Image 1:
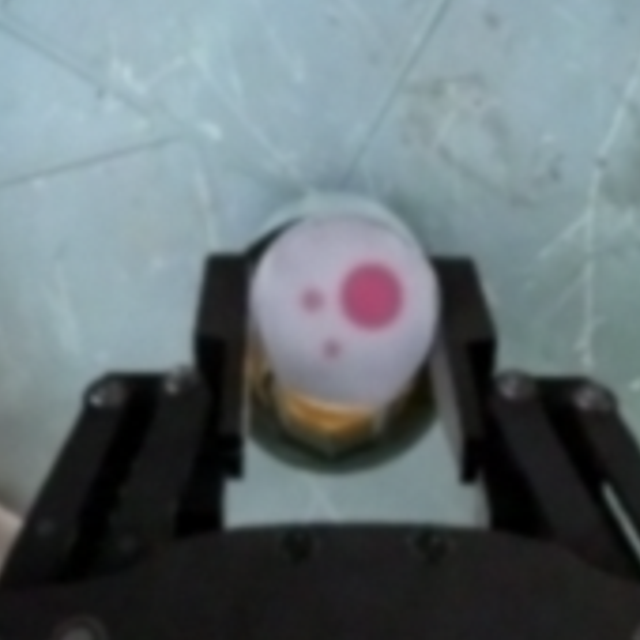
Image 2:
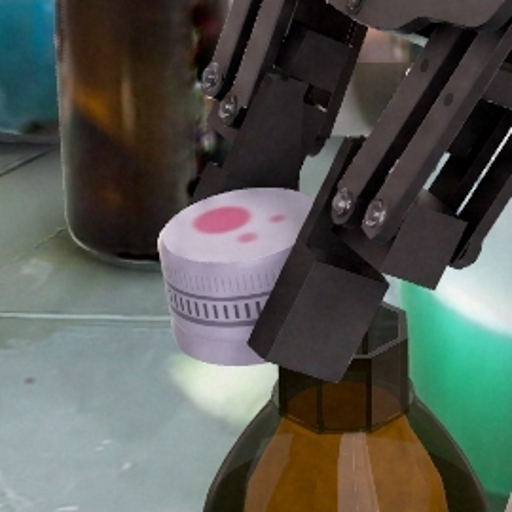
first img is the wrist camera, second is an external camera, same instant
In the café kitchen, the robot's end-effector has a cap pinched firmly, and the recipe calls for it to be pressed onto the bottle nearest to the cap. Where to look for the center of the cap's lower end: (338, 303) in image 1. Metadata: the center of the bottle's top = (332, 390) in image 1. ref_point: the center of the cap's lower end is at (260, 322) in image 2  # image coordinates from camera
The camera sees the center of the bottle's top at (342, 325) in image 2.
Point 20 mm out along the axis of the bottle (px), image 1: (331, 424)
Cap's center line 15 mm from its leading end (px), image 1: (345, 309)
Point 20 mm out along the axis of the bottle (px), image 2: (340, 220)
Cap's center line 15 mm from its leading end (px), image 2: (245, 242)
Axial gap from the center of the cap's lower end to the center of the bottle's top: 3.8 mm
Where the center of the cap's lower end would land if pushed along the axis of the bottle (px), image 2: (260, 342)
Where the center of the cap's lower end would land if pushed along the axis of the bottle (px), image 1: (338, 299)
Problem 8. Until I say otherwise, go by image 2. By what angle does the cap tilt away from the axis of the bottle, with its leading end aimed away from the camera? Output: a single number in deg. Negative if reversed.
-1
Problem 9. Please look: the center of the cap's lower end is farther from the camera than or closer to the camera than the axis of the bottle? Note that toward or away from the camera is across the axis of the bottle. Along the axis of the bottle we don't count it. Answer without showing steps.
Closer
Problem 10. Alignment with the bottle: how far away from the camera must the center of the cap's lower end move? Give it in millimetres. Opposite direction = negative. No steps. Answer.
4.9
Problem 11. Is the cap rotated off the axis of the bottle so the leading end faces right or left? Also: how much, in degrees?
Right, 7 deg
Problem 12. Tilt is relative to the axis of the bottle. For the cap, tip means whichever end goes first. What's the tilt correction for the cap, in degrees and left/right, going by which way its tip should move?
7° left
